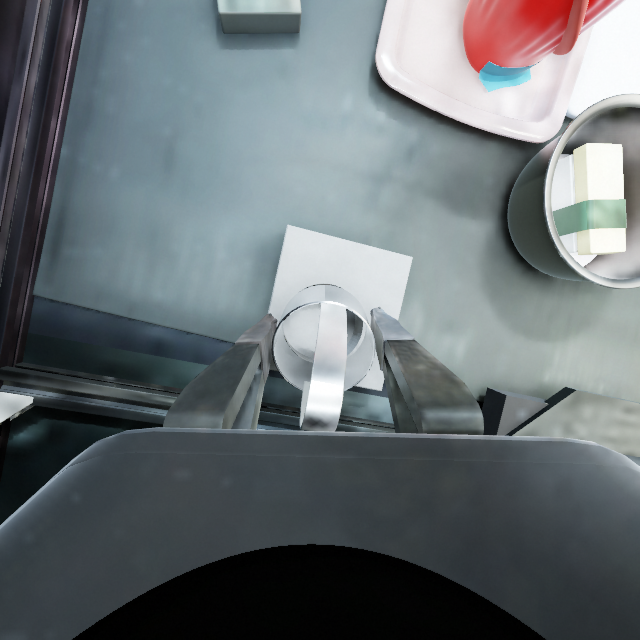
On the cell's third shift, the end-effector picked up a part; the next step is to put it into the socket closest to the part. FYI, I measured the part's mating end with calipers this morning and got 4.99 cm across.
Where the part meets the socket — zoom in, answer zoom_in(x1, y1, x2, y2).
zoom_in(200, 230, 440, 470)
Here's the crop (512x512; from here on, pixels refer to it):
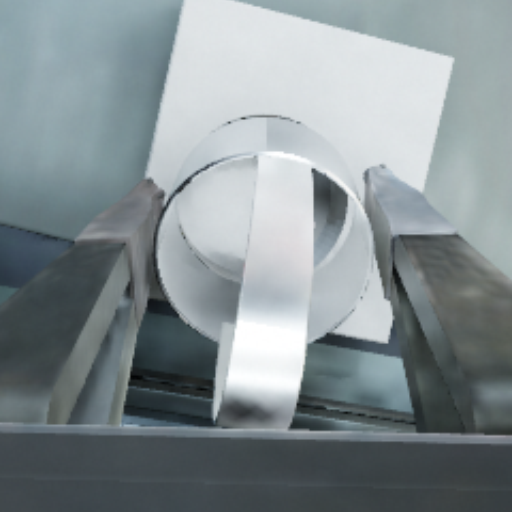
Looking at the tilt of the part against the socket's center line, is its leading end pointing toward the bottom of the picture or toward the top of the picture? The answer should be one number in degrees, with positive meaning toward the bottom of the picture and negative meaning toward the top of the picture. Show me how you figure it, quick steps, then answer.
Leading end at (264, 207)
50 mm back along its center line: (261, 298)
If it were straight, that would be at (300, 228)
The difference has a component of 71.2 px toward the bottom of the picture
At about 4.95 px/mm, that's 71.2 / 4.95 = 14.4 mm
Its tail end leans asin(14.4 / 50) = 17° that way, so its leading end points toward the top of the picture
Answer: -17
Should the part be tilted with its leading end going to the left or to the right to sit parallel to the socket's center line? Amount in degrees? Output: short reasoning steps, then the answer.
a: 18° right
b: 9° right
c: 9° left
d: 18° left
Leading end at (264, 207)
50 mm back along its center line: (261, 298)
If it were straight, that would be at (300, 228)
The difference has a component of 36.7 px to the left
At about 4.93 px/mm, that's 36.7 / 4.93 = 7.4 mm
Its tail end leans asin(7.4 / 50) = 9° that way, so its leading end points to the right
Answer: c
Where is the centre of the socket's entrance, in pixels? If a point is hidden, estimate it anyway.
(264, 200)
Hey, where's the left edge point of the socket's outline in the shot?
(177, 201)
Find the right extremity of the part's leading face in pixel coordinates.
(356, 211)
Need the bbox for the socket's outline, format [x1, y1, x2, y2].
[177, 114, 347, 285]
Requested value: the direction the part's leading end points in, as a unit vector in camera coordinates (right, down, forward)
[0.02, -0.35, 0.94]
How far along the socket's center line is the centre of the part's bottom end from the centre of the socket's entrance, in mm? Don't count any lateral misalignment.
Hard to tell when looking along the axis: about 18 to 41 mm. A look from the side would help.
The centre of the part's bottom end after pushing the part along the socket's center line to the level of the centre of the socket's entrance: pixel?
(251, 199)
